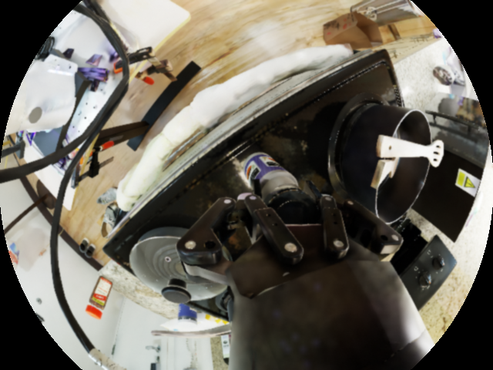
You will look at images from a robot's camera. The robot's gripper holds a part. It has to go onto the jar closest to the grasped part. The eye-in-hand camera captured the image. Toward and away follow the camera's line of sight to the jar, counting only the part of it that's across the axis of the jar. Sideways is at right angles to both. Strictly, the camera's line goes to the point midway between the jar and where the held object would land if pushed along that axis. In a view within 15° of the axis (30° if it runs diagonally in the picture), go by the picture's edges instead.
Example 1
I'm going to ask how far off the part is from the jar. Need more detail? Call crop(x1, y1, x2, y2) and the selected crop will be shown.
crop(230, 160, 330, 260)
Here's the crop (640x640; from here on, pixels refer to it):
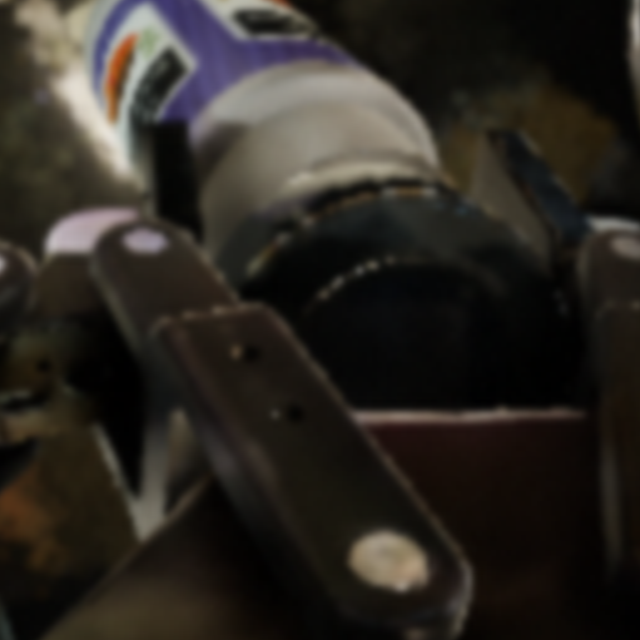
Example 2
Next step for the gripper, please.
Tilt the part's back end 18 deg away from the camera, pivoting on its leading end. Shift the part 4.0 mm right and 3.1 mm away from the camera. Then push it straight on.
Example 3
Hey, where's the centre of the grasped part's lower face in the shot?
(361, 328)
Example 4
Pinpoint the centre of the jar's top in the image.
(354, 269)
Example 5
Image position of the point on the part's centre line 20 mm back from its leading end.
(398, 379)
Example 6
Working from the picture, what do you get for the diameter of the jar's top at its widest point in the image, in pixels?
263 px
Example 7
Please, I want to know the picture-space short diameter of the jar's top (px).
205 px
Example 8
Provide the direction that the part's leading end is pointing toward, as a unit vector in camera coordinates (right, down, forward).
[0.00, -0.15, 0.99]
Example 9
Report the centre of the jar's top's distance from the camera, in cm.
16.3 cm
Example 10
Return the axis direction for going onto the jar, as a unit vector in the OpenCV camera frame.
[-0.18, -0.40, 0.90]
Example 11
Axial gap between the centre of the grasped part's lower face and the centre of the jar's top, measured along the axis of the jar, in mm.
15.5 mm
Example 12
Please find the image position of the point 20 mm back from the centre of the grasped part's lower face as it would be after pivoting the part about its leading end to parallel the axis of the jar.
(422, 415)
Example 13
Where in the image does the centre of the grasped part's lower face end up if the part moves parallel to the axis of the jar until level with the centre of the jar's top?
(322, 272)
